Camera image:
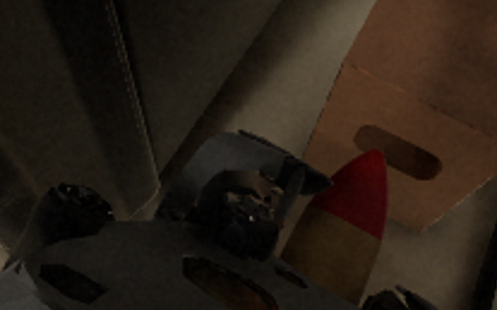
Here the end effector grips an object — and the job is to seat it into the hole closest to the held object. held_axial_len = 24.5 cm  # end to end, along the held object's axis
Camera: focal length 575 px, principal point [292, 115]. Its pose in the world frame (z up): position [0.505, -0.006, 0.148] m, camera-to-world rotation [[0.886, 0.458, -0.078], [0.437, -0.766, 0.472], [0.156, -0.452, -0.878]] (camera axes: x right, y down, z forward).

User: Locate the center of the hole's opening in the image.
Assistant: [396, 153]
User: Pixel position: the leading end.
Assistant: [377, 151]
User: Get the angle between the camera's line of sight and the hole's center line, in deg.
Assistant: 61°
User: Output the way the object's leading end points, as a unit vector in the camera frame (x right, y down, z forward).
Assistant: [0.44, -0.81, 0.37]
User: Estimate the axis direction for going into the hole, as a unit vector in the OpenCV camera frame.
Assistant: [0.44, -0.77, 0.47]
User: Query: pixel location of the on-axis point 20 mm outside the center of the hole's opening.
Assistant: [374, 204]
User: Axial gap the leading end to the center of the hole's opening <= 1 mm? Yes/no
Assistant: No
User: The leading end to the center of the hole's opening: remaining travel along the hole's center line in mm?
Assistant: 12.4 mm
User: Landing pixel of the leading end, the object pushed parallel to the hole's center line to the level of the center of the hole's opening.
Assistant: [392, 118]
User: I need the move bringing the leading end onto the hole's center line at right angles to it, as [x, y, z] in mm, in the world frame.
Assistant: [7.7, 0.0, -17.9]
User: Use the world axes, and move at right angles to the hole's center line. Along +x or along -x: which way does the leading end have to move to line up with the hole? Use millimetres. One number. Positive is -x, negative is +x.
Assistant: -7.7
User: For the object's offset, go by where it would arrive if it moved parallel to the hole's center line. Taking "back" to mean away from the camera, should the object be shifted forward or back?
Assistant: back
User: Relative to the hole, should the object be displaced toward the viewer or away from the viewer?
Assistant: Away from the viewer
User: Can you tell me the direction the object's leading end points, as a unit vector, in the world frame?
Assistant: [-0.01, 0.99, 0.11]
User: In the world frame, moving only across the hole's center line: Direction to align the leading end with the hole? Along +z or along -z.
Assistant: -z
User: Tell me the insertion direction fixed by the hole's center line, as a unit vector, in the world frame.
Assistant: [0.00, 1.00, 0.00]
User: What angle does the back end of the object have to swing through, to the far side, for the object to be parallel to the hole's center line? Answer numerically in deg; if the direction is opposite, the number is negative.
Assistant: -6
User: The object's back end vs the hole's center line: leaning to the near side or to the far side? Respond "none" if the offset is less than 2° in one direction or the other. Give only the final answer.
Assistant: Far side
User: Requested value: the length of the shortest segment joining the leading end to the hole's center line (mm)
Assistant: 19.4 mm
